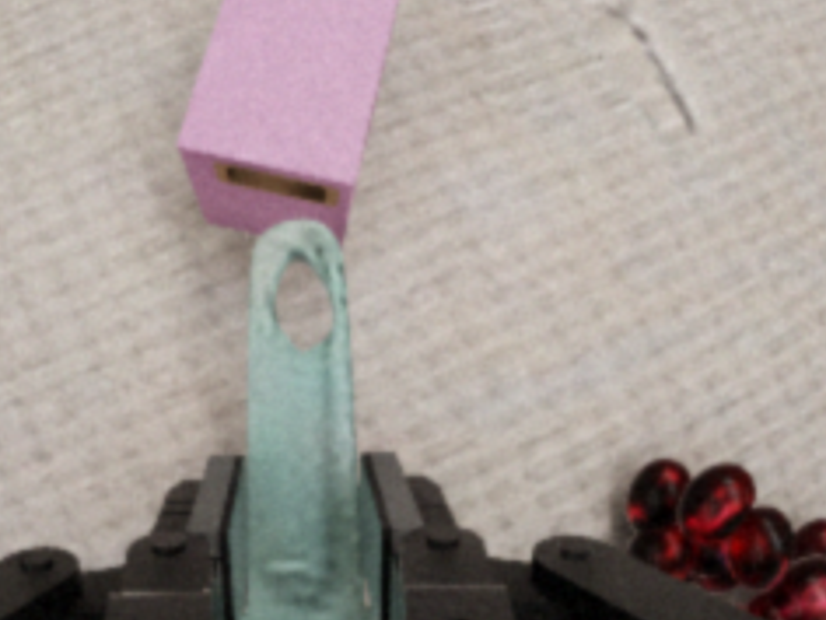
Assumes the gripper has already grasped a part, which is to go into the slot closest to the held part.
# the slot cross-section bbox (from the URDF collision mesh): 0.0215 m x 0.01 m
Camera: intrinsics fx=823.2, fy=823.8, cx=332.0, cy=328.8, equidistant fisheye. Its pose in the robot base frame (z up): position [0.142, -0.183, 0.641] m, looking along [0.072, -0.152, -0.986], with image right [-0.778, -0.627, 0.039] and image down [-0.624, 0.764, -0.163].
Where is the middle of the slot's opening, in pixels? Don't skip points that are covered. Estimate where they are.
(276, 184)

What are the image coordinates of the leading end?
(298, 223)

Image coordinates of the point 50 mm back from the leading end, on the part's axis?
(304, 471)

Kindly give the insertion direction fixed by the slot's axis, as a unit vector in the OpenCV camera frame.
[0.22, -0.96, 0.17]

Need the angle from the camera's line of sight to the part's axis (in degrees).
74°

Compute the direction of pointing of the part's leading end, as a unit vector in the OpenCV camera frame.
[-0.03, -0.99, 0.15]

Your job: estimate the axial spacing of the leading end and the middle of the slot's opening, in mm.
8.3 mm

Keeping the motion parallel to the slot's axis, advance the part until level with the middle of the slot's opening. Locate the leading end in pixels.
(307, 186)

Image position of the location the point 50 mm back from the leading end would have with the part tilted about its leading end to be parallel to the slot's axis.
(239, 465)

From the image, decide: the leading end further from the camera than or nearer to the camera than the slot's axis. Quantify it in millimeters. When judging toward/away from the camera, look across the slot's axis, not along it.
Hard to tell from this view: somewhere between 8.0 mm nearer and 2.0 mm further. I'd look again from closer, or from another side.

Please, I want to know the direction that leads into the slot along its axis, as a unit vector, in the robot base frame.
[0.44, -0.90, 0.00]

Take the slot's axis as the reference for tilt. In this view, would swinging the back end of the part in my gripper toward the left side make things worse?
No

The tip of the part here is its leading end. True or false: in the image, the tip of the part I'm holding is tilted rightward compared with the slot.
False

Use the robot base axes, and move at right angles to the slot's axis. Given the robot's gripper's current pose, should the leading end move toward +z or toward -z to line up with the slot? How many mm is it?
Unclear from this view: probably between 5.0 mm -z and 4.0 mm +z. A closer look or another angle would help.
